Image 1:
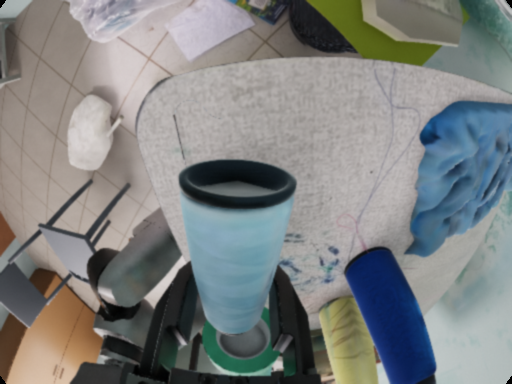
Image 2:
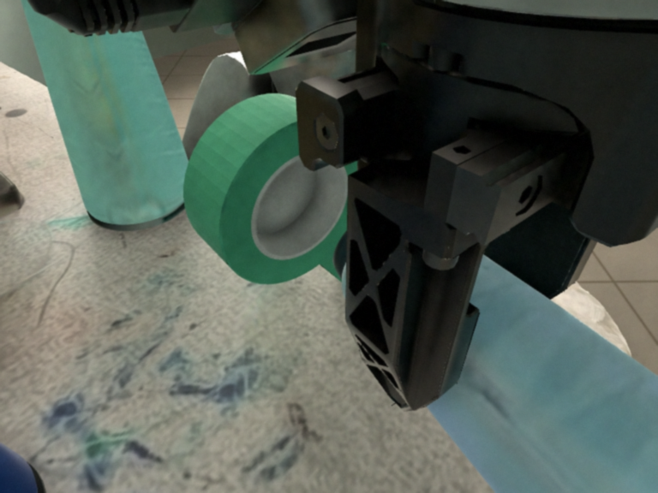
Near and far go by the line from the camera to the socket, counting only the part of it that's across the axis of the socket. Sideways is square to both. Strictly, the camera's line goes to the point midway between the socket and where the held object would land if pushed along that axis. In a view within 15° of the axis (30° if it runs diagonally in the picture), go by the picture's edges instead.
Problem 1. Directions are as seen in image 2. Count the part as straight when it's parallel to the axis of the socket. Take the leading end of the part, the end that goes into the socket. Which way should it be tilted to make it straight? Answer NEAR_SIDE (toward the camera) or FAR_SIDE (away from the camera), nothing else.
FAR_SIDE
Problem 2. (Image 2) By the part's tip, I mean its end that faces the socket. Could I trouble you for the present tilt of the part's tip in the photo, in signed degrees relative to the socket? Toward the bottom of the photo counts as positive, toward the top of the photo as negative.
-7°
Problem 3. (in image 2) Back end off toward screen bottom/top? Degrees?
Toward screen bottom, 7°
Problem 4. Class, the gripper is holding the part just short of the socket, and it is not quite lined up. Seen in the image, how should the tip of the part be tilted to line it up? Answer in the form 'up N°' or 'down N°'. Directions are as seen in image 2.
down 7°
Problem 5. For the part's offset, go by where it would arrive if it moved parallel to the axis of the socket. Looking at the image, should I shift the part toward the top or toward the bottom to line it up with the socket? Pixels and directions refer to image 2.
Shift it toward the bottom of the image.
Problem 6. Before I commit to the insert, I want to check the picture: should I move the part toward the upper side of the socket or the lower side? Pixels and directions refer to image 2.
Move it toward the lower side in the picture.
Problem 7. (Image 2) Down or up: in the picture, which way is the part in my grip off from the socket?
up
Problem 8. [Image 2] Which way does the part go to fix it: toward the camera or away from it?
Toward the camera, 7.2 mm.
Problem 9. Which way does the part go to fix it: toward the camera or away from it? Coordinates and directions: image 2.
Toward the camera, 7.2 mm.
